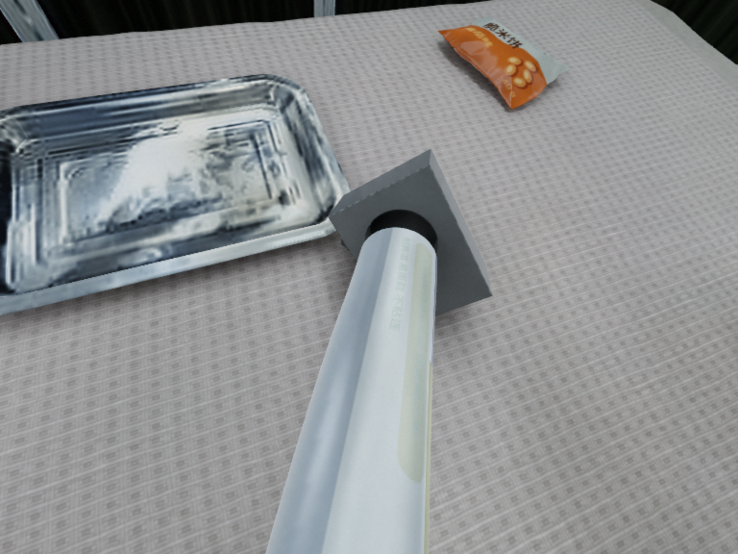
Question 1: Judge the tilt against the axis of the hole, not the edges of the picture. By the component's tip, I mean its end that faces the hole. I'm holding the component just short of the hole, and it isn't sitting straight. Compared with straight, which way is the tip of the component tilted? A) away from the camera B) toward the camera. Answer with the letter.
B
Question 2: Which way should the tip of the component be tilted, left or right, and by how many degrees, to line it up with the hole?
Right, 2 degrees
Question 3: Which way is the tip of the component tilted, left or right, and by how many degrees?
Left, 2 degrees
